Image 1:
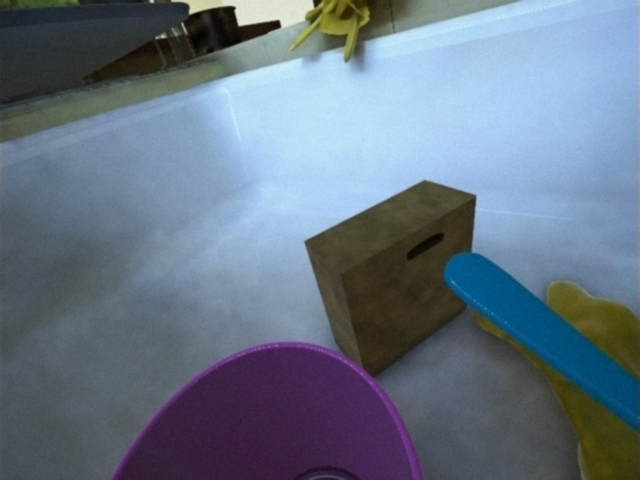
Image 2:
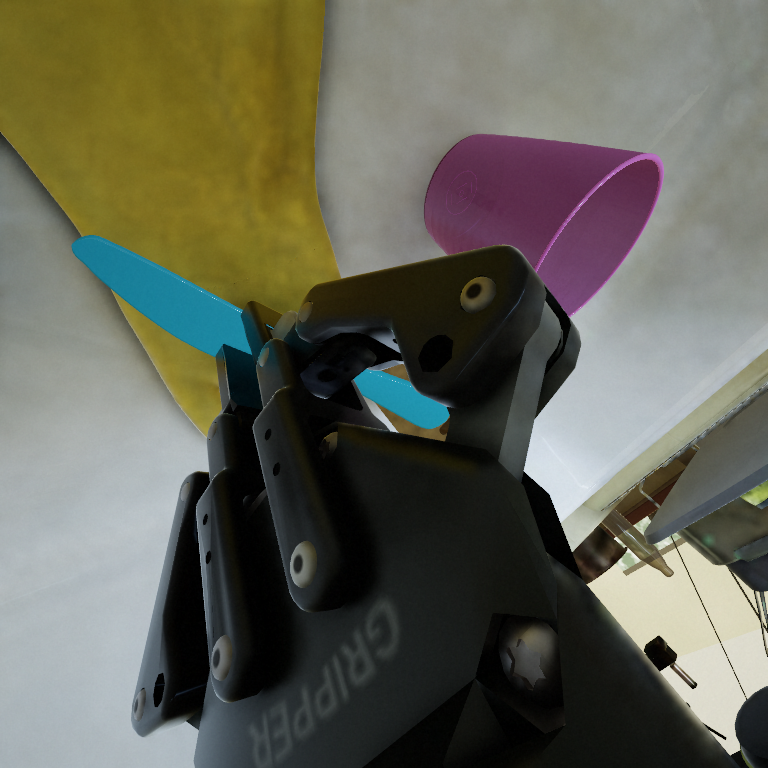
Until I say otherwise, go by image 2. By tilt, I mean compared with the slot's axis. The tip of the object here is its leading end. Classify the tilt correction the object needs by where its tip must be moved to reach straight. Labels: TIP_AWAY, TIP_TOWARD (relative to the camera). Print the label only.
TIP_AWAY
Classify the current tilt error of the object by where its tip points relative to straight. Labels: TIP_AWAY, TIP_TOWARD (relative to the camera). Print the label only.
TIP_TOWARD
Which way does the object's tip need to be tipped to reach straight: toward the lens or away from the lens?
Away from the lens, by 16°.
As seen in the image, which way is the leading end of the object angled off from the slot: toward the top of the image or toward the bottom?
bottom
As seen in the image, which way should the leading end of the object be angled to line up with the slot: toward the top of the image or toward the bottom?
top
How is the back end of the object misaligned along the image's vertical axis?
Tilted up
